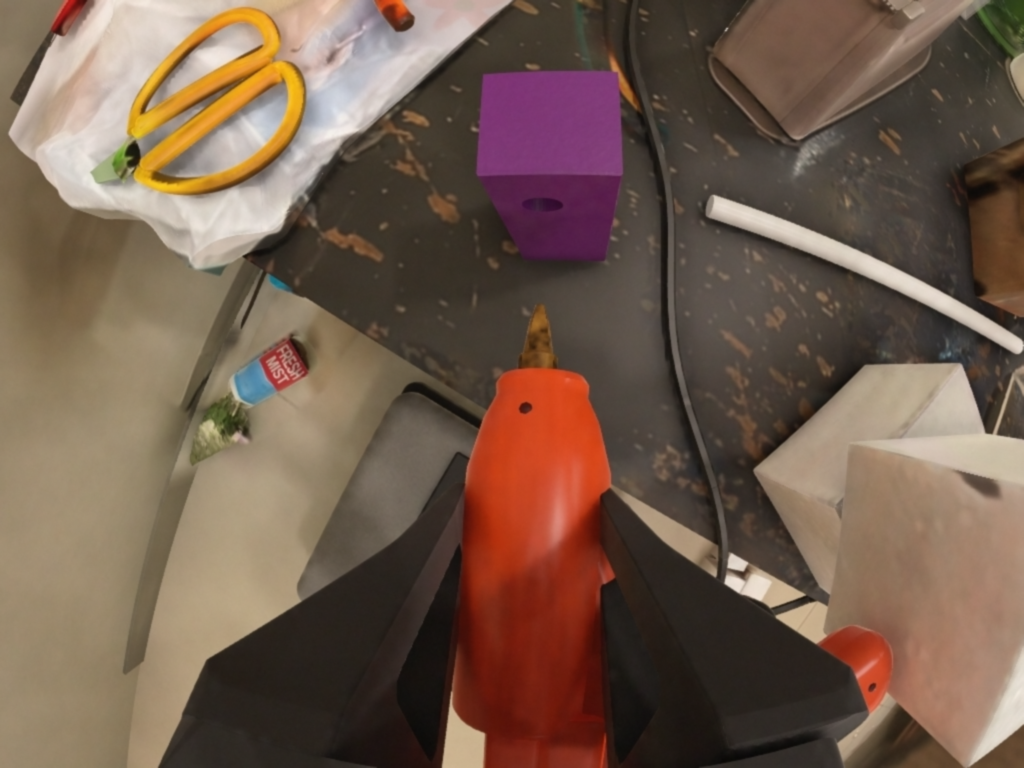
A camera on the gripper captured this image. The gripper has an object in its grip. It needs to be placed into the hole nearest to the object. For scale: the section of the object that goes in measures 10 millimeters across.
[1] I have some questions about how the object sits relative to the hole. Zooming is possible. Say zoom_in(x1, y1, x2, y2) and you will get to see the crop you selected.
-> zoom_in(400, 110, 720, 430)
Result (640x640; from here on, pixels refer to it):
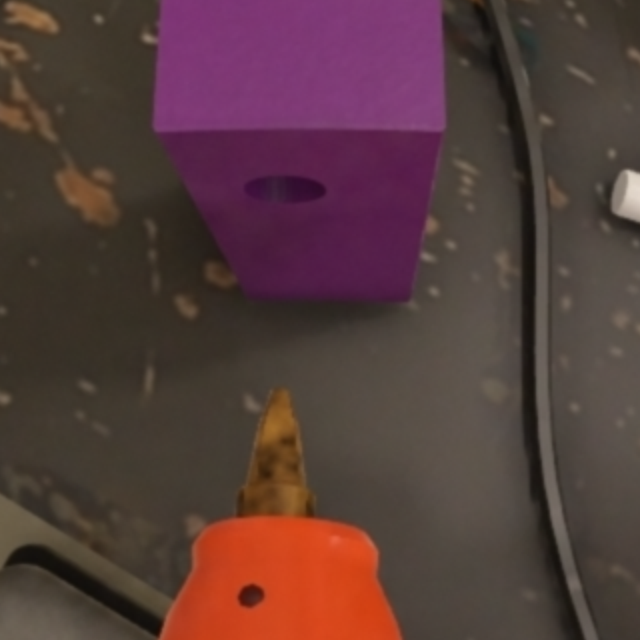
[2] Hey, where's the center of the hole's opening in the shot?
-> (285, 189)
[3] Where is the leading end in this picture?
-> (279, 391)
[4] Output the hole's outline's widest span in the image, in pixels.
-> 84 px
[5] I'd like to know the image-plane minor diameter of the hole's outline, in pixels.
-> 28 px
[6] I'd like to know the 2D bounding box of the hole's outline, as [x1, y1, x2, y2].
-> [243, 175, 326, 203]
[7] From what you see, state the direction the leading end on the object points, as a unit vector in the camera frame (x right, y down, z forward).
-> [0.06, -0.97, 0.22]
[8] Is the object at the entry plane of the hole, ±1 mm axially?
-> no
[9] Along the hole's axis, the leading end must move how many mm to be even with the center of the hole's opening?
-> 28.5 mm
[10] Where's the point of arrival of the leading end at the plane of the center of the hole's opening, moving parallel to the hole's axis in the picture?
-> (285, 183)
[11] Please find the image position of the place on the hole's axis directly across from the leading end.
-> (279, 394)
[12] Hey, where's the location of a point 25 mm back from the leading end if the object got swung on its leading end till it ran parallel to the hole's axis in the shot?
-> (273, 585)
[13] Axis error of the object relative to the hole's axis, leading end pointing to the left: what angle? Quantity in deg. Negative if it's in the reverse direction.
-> 0
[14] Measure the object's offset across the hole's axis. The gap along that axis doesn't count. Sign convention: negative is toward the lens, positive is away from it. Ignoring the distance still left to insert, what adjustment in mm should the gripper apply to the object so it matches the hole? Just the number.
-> 2.5
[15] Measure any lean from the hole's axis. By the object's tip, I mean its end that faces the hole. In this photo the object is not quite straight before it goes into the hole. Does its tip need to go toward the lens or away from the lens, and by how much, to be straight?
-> Toward the lens, 15°
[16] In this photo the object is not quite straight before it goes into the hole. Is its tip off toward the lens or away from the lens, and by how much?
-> Away from the lens, 15°
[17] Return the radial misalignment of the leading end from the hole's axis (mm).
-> 2.5 mm
